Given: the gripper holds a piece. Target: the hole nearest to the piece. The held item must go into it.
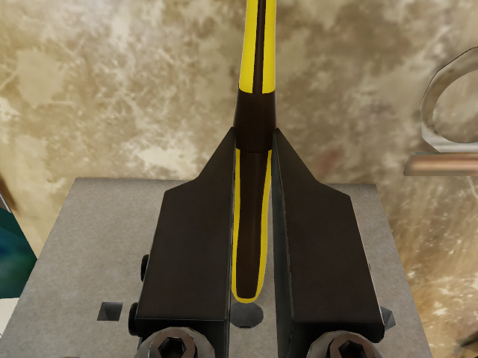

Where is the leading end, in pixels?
[245, 300]
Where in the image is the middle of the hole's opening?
[245, 314]
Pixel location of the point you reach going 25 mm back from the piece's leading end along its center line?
[248, 249]
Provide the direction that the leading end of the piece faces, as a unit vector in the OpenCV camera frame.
[-0.02, 0.78, 0.62]
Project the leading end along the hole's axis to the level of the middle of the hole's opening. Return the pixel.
[245, 301]
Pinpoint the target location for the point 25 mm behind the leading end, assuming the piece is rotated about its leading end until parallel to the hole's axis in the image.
[247, 251]
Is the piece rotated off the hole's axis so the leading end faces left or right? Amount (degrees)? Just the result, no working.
1° left
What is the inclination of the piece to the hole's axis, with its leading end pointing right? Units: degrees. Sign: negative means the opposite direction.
-1
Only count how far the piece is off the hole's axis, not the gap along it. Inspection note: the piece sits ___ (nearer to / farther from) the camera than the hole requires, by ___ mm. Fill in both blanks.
Farther from, 5.1 mm
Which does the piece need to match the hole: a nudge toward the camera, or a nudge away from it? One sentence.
It needs a nudge toward the camera.
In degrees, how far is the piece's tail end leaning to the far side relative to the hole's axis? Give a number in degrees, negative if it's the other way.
1
